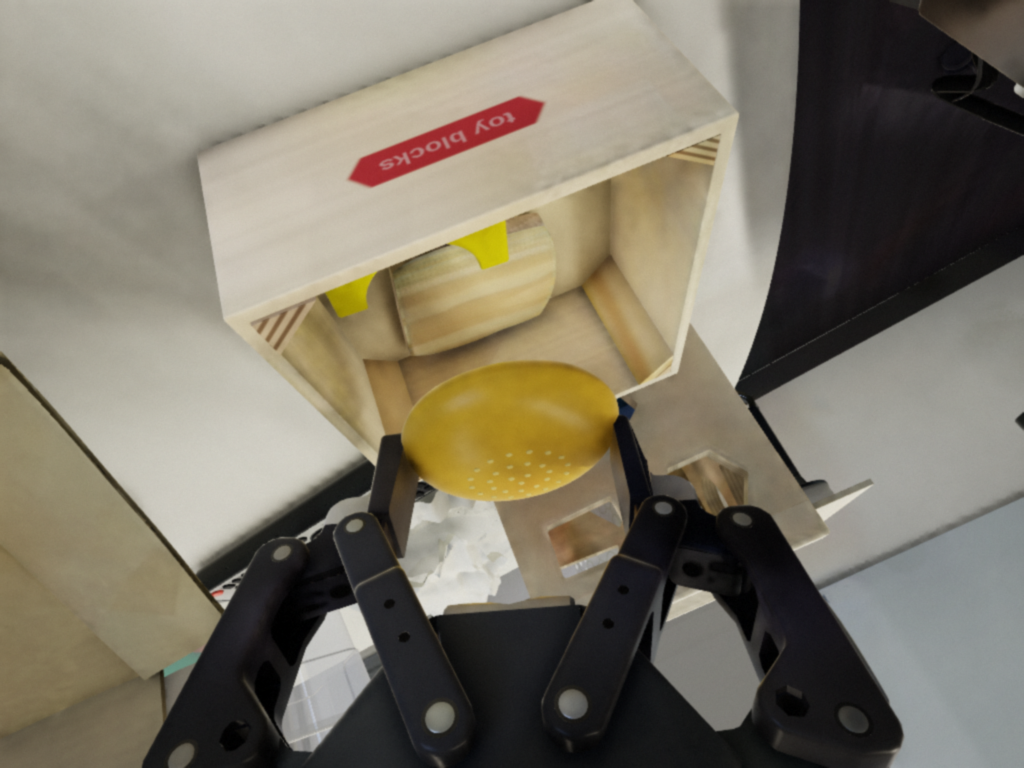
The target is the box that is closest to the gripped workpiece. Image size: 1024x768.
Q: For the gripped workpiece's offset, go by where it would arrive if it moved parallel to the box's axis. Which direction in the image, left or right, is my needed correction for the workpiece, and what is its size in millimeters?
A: Right, 13 mm

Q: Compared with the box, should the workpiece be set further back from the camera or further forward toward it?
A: Further forward

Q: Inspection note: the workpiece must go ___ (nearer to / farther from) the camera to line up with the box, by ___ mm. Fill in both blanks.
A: Nearer to, 9 mm

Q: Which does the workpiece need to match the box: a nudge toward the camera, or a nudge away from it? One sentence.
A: It needs a nudge toward the camera.

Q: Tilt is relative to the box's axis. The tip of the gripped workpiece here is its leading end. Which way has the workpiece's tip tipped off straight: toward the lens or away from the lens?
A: Away from the lens, by 6.5°.

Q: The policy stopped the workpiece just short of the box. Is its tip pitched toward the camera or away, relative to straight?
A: Its tip is pitched away from the camera.

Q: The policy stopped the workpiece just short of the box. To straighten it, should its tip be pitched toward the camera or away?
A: Its tip should be pitched toward the camera.

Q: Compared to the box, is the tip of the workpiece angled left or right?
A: Right.
